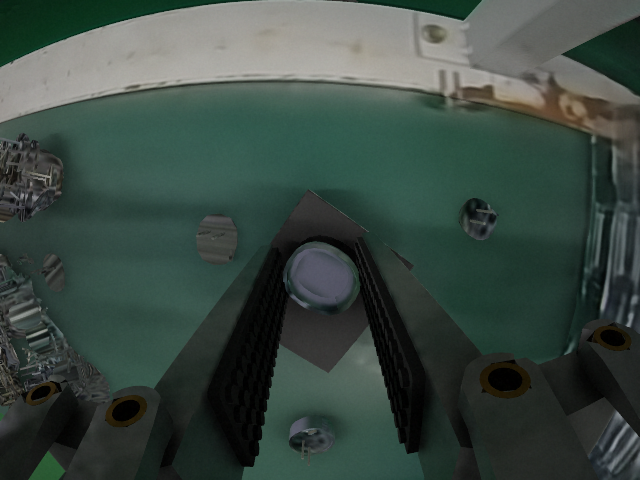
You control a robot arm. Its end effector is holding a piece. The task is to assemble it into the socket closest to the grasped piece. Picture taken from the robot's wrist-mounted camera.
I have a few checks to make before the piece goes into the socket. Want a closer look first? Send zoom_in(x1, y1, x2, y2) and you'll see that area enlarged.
zoom_in(250, 200, 400, 350)
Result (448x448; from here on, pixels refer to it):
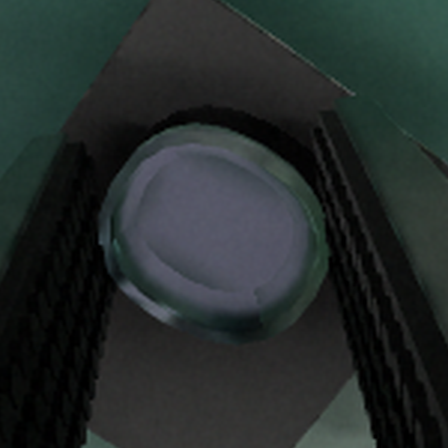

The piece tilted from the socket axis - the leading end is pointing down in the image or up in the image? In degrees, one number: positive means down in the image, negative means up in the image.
5

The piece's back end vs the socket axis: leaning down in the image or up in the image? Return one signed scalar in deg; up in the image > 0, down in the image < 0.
5
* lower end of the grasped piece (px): (216, 220)

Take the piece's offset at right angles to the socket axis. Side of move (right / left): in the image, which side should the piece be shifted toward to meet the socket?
Right
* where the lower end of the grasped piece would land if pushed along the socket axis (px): (215, 212)
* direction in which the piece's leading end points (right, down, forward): [0.02, -0.07, 1.00]

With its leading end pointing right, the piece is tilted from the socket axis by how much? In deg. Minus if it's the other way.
2

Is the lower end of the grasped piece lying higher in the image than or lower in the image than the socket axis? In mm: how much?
lower, 0.6 mm

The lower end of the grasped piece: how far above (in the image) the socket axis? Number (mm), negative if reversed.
-0.6
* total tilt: 5 degrees
